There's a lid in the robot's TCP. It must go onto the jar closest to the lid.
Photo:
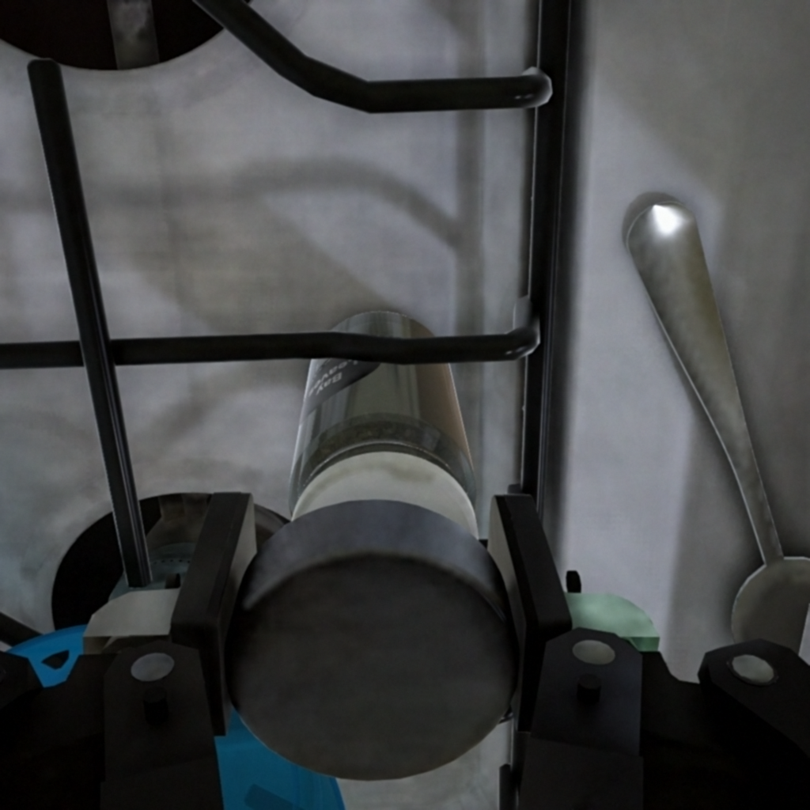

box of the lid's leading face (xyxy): [237, 497, 508, 717]
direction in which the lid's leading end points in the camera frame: [-0.02, -0.40, 0.91]

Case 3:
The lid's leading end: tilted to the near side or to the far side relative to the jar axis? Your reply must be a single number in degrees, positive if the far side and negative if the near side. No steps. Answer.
+1
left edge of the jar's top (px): [288, 550]
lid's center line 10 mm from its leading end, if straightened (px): [373, 656]
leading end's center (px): [373, 614]

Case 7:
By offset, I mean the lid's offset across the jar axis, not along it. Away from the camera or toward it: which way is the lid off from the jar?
toward

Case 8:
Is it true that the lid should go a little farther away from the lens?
Yes
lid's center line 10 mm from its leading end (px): [372, 656]

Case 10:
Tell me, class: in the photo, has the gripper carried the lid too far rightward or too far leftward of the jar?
It has carried it too far leftward.

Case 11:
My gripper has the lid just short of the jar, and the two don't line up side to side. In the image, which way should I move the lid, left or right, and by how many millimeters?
Right, 2.3 mm
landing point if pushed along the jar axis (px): [371, 497]
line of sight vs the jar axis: 34 deg
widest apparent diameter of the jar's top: 189 px
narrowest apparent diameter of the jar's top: 158 px
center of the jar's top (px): [384, 548]
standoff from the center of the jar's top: 37.0 mm
